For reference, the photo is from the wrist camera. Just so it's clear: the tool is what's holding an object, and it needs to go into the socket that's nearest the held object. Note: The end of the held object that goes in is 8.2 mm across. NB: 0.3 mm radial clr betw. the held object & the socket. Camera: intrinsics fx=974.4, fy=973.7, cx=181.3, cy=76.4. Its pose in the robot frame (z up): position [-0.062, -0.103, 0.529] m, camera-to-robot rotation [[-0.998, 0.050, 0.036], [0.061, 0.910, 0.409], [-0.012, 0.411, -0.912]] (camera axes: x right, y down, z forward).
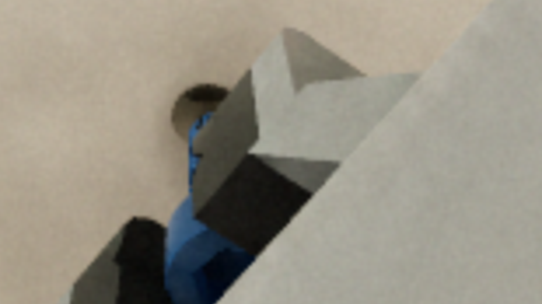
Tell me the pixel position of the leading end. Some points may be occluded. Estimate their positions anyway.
(223, 140)

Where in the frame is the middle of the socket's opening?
(207, 117)

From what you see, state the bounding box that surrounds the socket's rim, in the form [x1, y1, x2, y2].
[172, 86, 242, 148]

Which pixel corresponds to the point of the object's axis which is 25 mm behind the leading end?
(234, 262)

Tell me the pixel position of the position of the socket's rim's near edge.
(206, 85)

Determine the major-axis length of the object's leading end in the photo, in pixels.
69 px

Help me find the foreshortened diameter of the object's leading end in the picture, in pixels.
61 px

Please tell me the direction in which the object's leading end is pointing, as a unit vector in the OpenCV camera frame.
[-0.01, -0.41, 0.91]

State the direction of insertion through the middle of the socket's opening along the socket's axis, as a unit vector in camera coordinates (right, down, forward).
[0.01, -0.41, 0.91]

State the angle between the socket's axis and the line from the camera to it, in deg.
27°

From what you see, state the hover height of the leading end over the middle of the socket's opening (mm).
10.5 mm

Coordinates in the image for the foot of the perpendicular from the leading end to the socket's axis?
(208, 157)

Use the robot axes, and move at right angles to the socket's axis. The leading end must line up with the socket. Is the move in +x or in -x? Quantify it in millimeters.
+x, 1.8 mm

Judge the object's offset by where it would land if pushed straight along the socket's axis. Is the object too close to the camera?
Yes.

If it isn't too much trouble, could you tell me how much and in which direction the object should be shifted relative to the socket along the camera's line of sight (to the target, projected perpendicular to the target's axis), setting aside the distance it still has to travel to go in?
2.2 mm away from the camera

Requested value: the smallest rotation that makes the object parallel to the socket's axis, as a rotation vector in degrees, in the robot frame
[0, 1, 0]

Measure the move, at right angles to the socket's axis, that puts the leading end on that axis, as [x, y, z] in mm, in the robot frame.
[1.8, 2.2, 0.0]

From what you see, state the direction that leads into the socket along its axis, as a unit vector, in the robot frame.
[0.00, 0.00, -1.00]

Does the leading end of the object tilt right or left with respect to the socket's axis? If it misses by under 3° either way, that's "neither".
neither

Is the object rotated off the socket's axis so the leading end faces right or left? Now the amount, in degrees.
Left, 1°

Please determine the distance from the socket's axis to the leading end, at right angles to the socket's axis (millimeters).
2.8 mm
